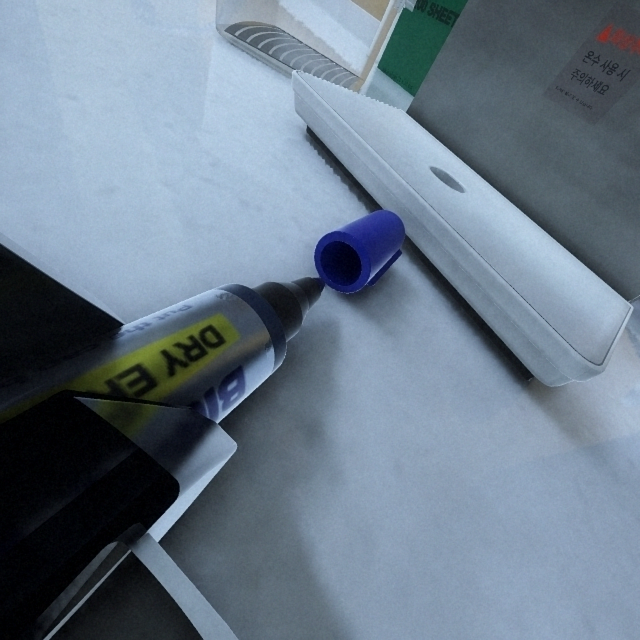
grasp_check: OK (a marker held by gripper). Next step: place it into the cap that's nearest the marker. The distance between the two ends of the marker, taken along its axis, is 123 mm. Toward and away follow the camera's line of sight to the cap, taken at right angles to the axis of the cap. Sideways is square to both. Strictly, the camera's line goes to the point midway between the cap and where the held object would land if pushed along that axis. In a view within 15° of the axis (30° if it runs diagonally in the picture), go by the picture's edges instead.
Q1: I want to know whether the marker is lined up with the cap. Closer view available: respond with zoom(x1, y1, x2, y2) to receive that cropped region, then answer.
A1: zoom(220, 200, 380, 360)
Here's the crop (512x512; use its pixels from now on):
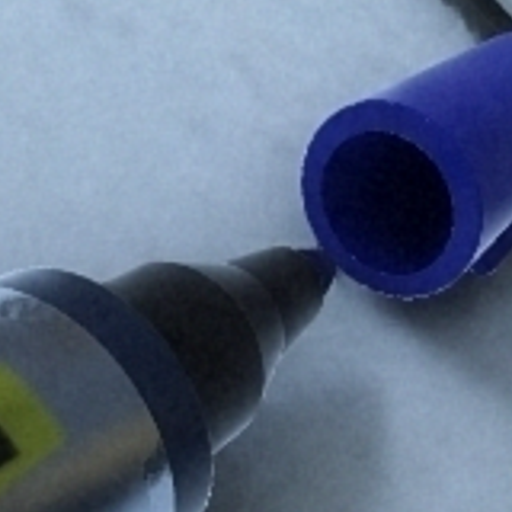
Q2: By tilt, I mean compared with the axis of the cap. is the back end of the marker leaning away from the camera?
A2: no
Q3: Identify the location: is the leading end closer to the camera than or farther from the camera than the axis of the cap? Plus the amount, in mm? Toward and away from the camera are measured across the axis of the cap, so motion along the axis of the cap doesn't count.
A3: 1.5 mm farther
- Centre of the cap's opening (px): (384,205)
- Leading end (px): (327,261)
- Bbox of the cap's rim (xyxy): [321, 131, 453, 274]
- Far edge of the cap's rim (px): (337,240)
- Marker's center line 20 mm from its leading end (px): (189,349)
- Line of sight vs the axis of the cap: 36°
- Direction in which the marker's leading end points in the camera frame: [0.47, -0.40, 0.78]
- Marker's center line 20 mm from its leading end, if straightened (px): (176,374)
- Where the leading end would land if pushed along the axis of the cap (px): (380,222)
